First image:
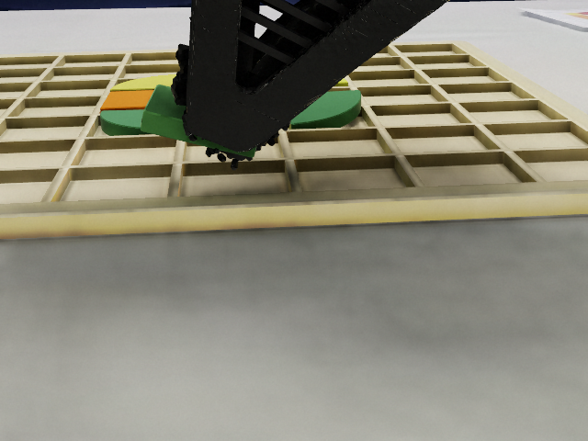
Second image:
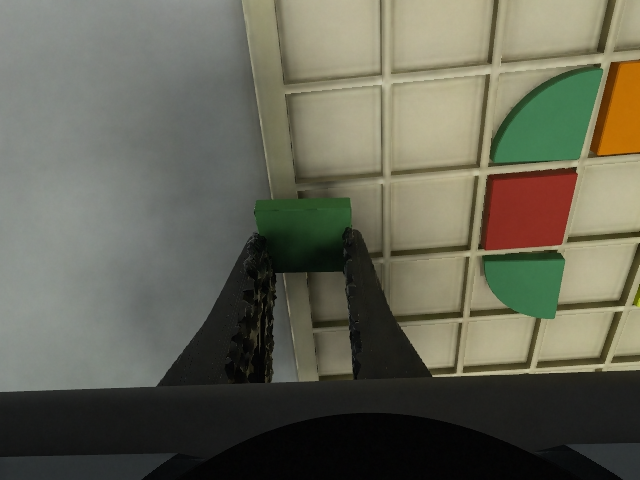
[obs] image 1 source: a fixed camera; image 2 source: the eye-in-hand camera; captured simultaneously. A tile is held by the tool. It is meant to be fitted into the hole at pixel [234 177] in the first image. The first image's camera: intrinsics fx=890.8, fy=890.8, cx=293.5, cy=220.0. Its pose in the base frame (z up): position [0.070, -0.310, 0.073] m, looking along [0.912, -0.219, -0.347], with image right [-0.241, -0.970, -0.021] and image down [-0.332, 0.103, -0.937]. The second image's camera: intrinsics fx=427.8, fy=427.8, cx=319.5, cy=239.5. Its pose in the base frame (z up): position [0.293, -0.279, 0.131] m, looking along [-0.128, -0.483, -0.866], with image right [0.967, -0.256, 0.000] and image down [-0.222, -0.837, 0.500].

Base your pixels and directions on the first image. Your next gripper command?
Swing the tile's rear end 16 degrees left and 3 degrees away from the camera, pivoting on its leading end. Turn it 2 degrees counterclockwise, as seen from its rear end. Move the tile 7.4 mm right and 10.4 mm away from the camera. Then guide it straight in.
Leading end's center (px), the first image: (201, 128)
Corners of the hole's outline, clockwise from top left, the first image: (181, 163), (285, 159), (292, 192), (176, 197)
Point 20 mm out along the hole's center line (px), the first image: (230, 99)
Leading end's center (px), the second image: (306, 231)
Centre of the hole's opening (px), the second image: (341, 225)
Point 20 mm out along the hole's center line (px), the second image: (344, 258)
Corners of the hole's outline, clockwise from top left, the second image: (295, 190), (383, 183), (384, 257), (304, 263)
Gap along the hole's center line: 15.5 mm
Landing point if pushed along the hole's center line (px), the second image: (307, 208)
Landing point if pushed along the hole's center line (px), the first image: (204, 191)
